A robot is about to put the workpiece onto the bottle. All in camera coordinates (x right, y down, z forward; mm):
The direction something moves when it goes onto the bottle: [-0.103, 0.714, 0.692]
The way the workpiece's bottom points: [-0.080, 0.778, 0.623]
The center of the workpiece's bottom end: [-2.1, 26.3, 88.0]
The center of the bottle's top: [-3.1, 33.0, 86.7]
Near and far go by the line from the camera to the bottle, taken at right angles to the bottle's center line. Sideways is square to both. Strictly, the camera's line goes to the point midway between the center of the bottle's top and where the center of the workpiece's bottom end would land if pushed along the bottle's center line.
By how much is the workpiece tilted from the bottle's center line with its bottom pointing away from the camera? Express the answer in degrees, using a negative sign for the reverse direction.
-5
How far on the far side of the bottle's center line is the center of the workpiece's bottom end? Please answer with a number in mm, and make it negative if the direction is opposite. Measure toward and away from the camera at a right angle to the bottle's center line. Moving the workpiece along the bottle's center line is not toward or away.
+5.5
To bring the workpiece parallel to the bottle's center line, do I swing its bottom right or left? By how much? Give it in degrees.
2 deg left
